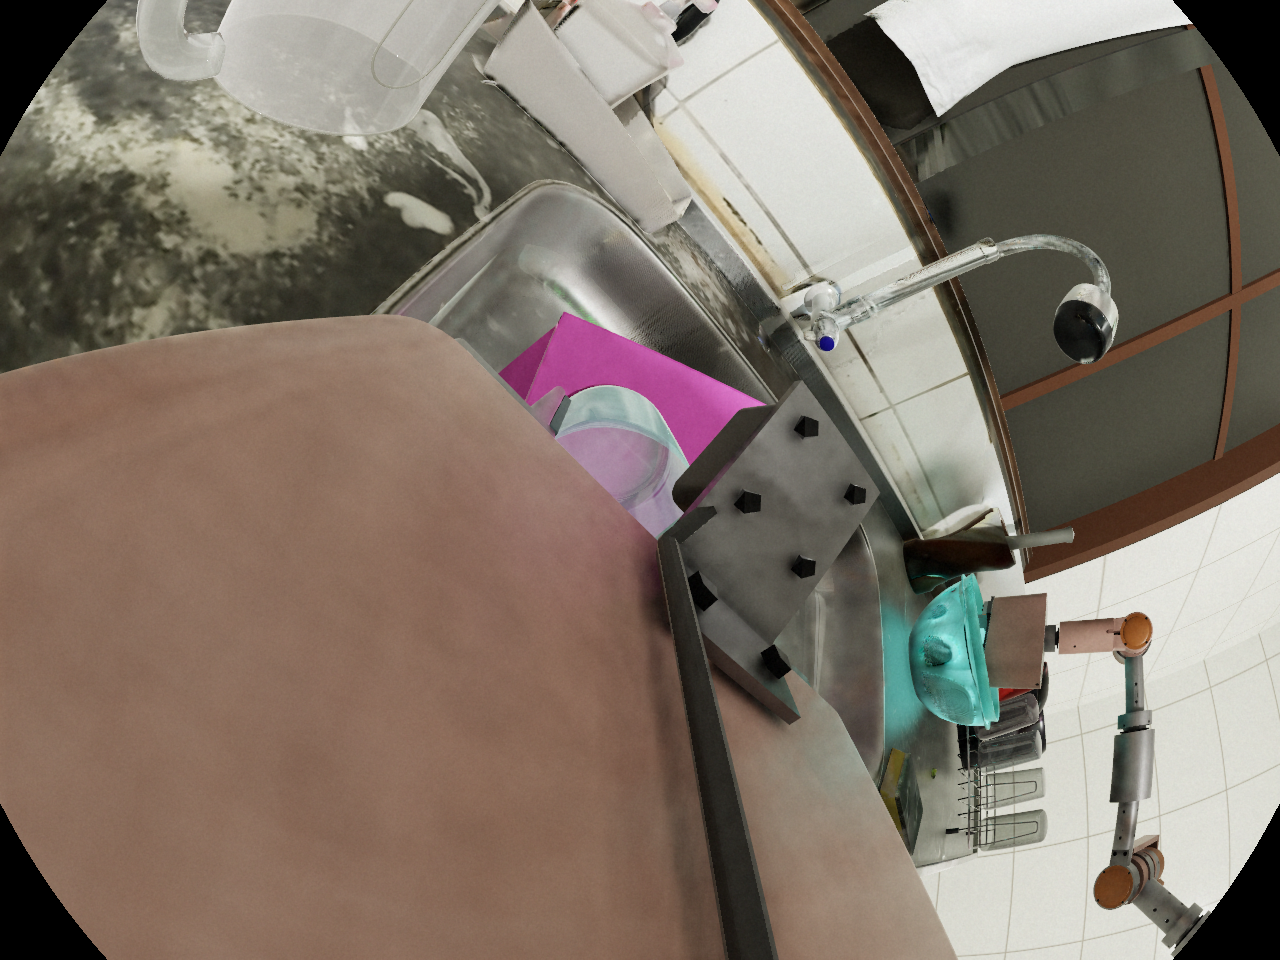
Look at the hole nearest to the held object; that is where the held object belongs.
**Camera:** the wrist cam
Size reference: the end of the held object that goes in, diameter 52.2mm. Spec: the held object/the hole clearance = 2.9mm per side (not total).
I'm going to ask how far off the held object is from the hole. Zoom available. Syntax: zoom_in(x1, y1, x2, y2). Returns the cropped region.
zoom_in(430, 300, 730, 600)
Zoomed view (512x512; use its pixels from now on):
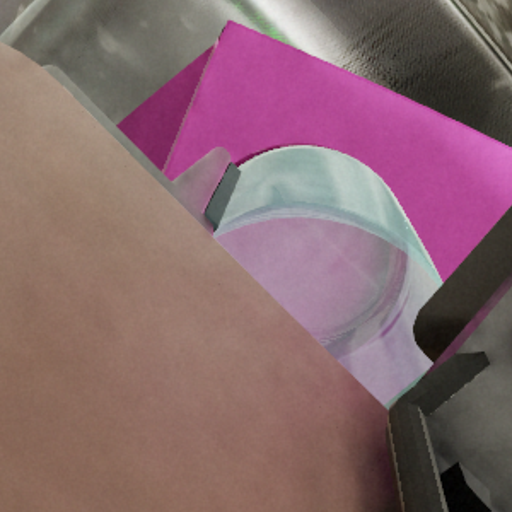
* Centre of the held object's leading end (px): (303, 245)
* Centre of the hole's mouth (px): (299, 256)
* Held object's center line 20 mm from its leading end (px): (302, 273)
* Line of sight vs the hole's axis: 12.2 degrees
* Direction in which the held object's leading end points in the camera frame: [-0.05, -0.38, 0.93]
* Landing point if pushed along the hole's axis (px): (295, 244)

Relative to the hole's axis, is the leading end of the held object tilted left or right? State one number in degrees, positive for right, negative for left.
12.3

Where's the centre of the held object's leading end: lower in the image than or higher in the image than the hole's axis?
Higher

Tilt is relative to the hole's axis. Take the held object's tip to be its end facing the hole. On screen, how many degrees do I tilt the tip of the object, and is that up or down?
15.5°, down
